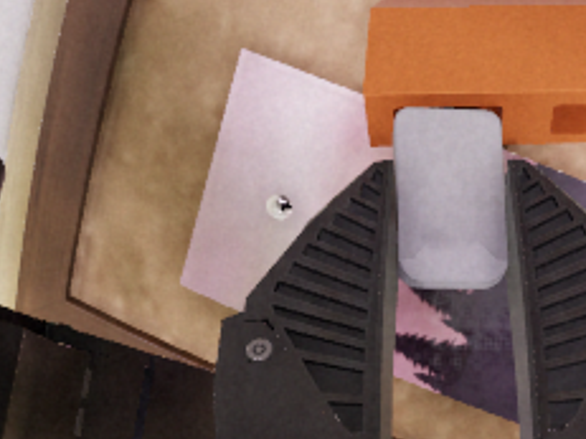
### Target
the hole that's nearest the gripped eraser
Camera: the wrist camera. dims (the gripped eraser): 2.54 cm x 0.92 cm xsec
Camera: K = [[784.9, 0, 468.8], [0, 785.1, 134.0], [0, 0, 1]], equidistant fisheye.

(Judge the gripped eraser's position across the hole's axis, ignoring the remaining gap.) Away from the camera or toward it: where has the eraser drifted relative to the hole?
Toward it
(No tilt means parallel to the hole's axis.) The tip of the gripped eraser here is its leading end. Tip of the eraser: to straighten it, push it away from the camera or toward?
Away
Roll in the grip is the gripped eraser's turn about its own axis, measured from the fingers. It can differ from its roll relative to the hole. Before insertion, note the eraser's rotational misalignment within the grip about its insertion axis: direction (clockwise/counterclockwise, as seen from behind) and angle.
Clockwise, 7.7°
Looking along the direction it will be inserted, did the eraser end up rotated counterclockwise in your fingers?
No
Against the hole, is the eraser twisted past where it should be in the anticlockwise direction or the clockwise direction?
clockwise
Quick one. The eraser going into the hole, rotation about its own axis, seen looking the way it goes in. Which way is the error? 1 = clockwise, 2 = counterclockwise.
1
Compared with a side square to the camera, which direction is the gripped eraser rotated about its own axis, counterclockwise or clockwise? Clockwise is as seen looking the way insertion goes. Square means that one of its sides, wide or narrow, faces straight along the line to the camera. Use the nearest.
Clockwise
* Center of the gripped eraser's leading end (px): (445, 117)
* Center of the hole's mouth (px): (448, 121)
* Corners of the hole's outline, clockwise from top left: (392, 107), (503, 105), (501, 135), (395, 137)
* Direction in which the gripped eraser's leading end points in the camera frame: [-0.05, -0.84, 0.54]
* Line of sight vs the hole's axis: 48.4°
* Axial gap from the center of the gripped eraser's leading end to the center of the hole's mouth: 4.1 mm
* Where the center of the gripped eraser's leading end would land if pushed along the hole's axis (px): (445, 105)
